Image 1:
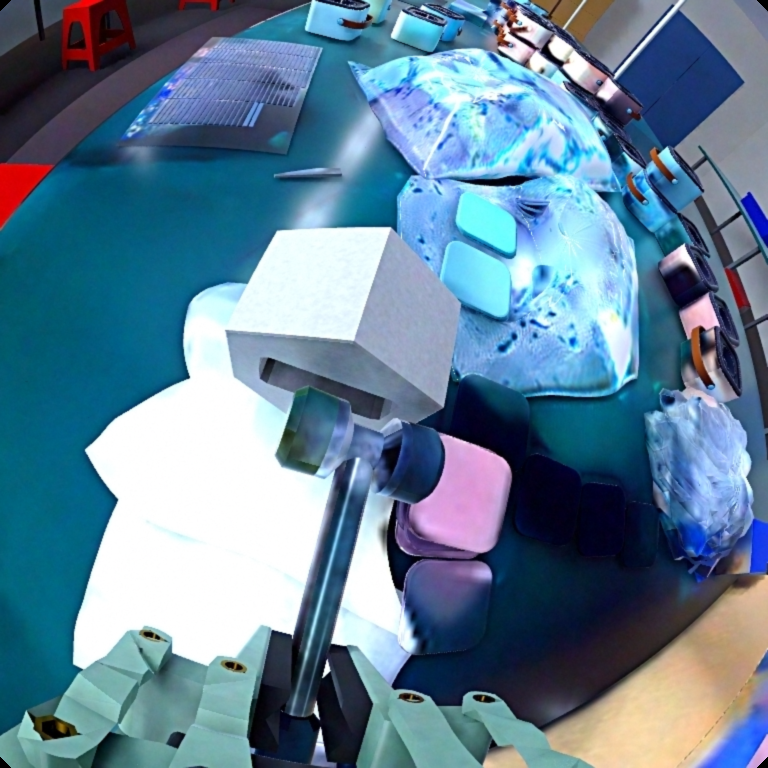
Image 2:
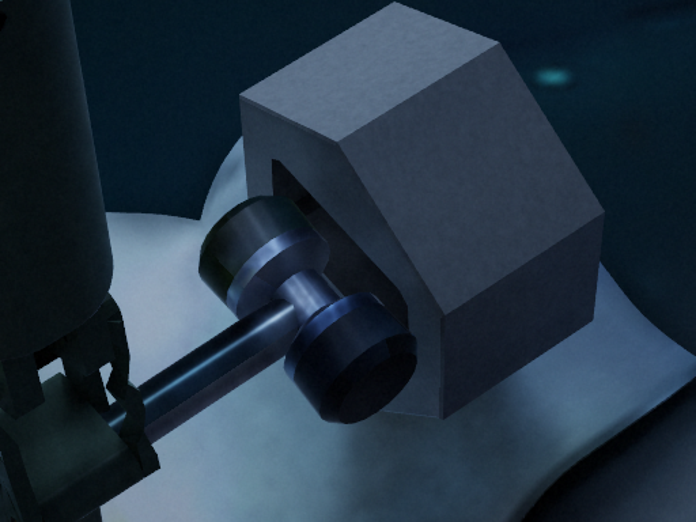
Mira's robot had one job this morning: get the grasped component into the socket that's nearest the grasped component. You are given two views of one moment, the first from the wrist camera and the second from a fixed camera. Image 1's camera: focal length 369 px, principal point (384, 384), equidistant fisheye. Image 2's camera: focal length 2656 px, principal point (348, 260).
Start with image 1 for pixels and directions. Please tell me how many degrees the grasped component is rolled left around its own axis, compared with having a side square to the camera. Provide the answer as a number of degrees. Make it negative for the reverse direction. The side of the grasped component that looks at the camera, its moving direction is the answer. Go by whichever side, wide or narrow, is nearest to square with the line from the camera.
-15
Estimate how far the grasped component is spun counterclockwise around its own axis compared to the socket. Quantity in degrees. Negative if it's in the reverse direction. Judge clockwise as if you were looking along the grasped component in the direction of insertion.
-3
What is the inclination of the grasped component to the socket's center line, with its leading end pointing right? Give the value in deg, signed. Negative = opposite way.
0
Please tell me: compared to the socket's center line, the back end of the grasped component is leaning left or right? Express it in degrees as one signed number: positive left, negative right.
0
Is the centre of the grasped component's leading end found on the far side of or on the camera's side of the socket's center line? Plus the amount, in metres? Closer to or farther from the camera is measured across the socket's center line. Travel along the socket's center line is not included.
0.015 m to the camera's side
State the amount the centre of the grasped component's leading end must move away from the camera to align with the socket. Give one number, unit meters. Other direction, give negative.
0.015
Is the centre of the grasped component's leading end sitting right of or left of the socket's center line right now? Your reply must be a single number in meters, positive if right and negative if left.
0.019
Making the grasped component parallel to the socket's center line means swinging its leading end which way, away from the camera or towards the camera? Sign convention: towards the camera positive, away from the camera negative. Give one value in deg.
-1
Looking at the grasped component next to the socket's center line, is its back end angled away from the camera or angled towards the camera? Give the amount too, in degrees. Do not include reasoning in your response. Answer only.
1° away
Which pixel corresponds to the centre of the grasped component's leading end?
(370, 409)
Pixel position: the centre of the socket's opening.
(324, 391)
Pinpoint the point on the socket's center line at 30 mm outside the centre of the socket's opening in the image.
(303, 460)
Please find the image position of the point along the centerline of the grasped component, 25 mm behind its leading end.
(353, 474)
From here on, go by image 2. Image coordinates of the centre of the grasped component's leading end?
(355, 276)
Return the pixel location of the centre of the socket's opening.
(339, 258)
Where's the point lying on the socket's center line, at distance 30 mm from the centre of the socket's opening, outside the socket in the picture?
(243, 318)
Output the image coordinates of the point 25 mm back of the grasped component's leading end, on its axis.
(274, 329)
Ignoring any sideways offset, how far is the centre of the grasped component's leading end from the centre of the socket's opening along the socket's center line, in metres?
0.007 m
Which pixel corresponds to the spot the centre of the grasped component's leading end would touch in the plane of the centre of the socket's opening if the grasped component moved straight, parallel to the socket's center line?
(378, 261)
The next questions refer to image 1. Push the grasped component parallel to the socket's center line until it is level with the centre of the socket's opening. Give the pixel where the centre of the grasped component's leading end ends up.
(374, 392)
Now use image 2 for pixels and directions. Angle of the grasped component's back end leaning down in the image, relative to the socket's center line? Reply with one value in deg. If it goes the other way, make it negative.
1
